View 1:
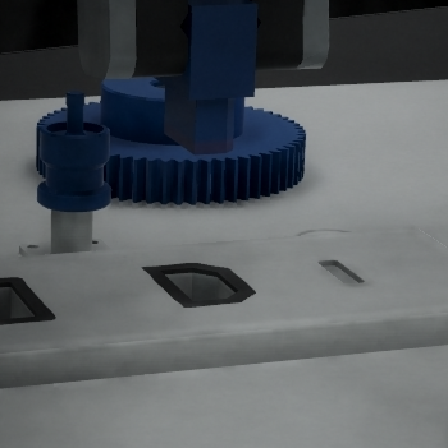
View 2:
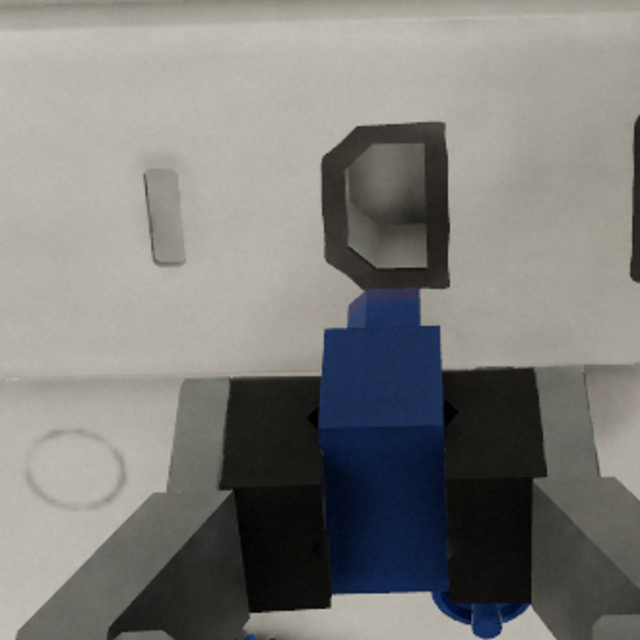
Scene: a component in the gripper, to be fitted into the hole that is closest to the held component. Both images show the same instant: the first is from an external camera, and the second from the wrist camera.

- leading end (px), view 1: (199, 143)
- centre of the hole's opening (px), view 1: (202, 283)
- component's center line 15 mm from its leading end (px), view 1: (202, 60)
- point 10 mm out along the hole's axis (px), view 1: (203, 230)
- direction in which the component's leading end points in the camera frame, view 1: [-0.03, 0.96, 0.29]
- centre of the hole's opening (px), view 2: (386, 209)
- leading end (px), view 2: (385, 351)
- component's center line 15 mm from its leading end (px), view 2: (385, 436)
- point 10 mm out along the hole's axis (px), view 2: (385, 251)
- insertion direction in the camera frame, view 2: [0.00, -0.45, 0.89]
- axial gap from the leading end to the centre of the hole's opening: 25 mm
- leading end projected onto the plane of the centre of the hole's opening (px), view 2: (386, 233)
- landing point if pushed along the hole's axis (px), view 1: (196, 277)
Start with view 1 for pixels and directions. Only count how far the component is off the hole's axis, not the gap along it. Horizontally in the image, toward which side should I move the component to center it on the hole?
The right.
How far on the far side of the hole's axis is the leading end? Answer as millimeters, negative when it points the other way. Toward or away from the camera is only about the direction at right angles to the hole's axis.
3
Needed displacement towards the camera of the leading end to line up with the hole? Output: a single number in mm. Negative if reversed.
3
